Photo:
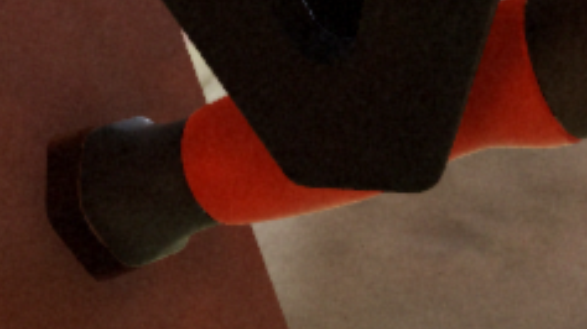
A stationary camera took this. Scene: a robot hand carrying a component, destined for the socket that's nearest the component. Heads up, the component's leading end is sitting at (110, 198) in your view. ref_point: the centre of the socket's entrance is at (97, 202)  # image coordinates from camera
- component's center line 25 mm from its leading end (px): (296, 142)
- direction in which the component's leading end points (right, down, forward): [-0.77, 0.28, 0.56]
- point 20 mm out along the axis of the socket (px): (241, 149)
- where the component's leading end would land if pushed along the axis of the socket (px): (99, 202)
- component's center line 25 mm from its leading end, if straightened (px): (295, 130)
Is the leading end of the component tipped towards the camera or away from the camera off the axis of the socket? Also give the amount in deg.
1.3° away
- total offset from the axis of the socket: 0 mm
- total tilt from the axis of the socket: 3.1°
